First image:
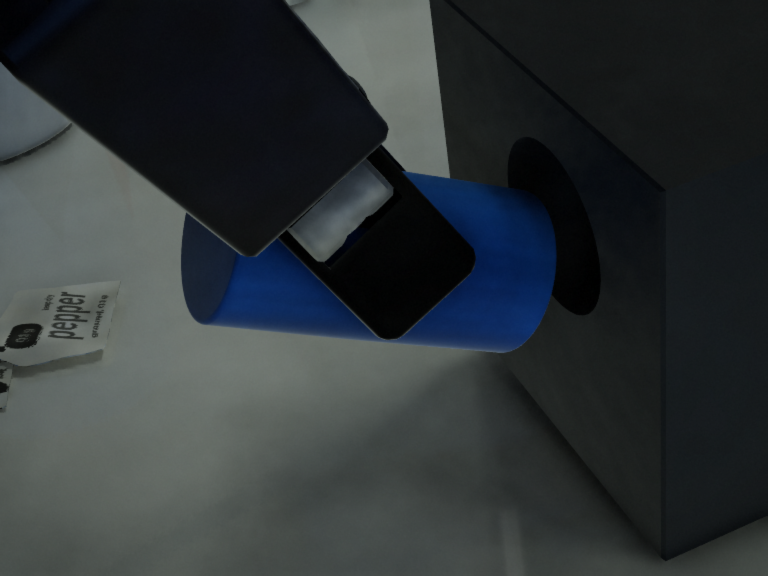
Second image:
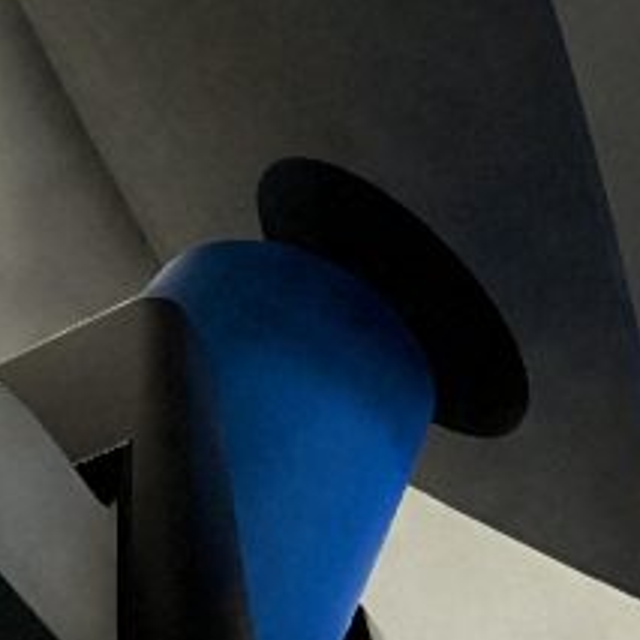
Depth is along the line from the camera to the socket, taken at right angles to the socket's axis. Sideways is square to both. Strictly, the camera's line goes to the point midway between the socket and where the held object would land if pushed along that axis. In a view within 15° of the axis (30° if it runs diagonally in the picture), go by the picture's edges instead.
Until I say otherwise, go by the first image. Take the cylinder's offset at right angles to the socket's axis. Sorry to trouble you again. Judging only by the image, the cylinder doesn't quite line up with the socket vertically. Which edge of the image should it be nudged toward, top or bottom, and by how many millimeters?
Top, 5 mm
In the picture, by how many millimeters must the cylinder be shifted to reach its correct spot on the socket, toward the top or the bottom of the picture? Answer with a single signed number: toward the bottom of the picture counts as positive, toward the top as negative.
-5 mm
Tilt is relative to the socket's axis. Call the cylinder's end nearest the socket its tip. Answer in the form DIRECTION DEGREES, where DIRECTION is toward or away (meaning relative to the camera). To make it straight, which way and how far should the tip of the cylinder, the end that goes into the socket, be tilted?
toward 15
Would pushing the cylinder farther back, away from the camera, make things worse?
Yes
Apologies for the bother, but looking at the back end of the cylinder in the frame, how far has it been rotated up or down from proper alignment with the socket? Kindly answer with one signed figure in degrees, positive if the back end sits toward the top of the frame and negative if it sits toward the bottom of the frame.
+24°
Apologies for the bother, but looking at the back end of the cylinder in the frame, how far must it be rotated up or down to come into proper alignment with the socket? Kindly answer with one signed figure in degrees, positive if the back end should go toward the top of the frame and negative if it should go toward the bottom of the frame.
-24°
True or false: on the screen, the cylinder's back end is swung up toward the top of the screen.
True
